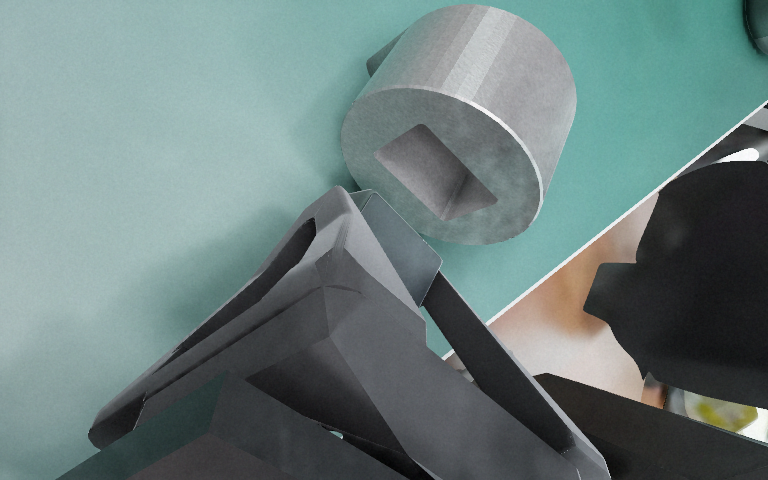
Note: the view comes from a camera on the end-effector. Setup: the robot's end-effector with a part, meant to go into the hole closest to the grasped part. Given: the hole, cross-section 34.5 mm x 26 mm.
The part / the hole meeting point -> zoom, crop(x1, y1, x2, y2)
crop(290, 80, 550, 340)
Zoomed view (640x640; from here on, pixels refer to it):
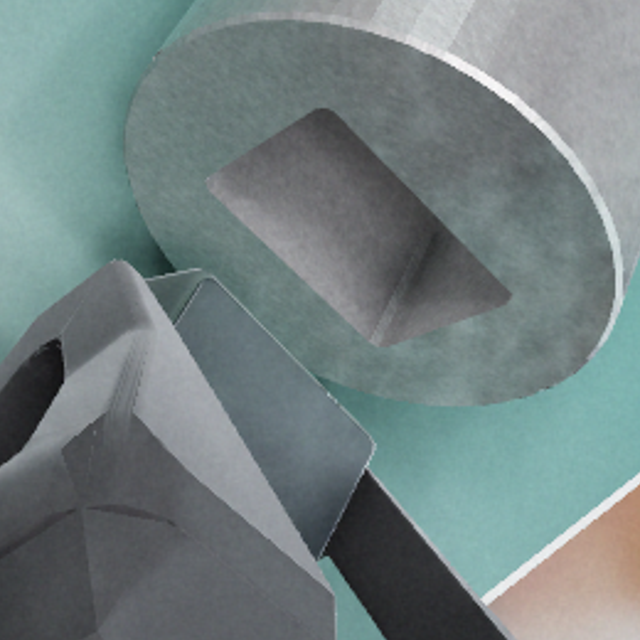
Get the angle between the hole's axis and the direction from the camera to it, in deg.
51
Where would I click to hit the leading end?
[234, 363]
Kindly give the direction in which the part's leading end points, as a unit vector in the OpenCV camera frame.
[0.46, -0.79, 0.41]
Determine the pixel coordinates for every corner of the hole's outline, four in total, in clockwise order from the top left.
[199, 182], [325, 102], [518, 300], [377, 350]
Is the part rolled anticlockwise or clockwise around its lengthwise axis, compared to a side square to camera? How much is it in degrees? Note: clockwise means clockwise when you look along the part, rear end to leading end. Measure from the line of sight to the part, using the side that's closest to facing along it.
30° clockwise
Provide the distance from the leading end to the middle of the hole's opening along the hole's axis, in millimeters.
19.8
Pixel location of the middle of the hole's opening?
[354, 239]
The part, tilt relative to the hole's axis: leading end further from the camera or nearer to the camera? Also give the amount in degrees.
6° nearer
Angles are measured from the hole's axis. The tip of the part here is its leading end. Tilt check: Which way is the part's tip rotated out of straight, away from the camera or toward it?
The tip is rotated 6° toward the camera.
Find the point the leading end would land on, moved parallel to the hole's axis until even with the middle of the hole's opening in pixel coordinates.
[298, 250]
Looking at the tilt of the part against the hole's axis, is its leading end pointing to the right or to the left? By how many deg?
1° right
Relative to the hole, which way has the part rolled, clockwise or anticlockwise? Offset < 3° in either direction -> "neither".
Clockwise
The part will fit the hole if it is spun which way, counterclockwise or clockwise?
counterclockwise
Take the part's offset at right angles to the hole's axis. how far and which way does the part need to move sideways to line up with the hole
5.6 mm right
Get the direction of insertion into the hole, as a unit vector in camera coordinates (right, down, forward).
[0.42, -0.76, 0.50]
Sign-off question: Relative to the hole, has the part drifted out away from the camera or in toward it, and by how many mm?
Out away from the camera, 7.5 mm
